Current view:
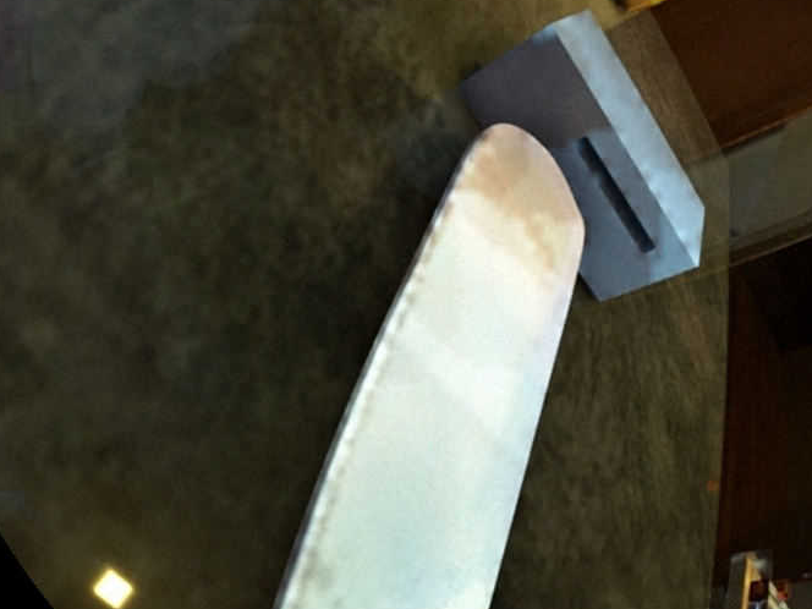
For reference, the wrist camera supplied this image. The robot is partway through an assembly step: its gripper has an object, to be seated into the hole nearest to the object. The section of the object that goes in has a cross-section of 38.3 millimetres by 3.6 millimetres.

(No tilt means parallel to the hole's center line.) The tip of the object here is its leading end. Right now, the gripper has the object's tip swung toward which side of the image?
Left

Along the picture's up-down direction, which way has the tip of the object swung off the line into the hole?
Upward

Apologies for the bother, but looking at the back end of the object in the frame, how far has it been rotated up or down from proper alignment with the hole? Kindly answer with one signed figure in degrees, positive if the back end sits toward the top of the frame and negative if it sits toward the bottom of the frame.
-6°

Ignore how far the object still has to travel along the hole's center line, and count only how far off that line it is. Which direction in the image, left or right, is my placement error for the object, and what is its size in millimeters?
Left, 16 mm

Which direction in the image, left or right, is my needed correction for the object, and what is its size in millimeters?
Right, 16 mm

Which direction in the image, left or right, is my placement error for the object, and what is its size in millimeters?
Left, 16 mm

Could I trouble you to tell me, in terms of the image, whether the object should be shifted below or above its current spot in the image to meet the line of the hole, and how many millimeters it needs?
Below, 15 mm

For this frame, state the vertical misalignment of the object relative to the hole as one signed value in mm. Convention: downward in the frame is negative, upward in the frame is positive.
+15 mm
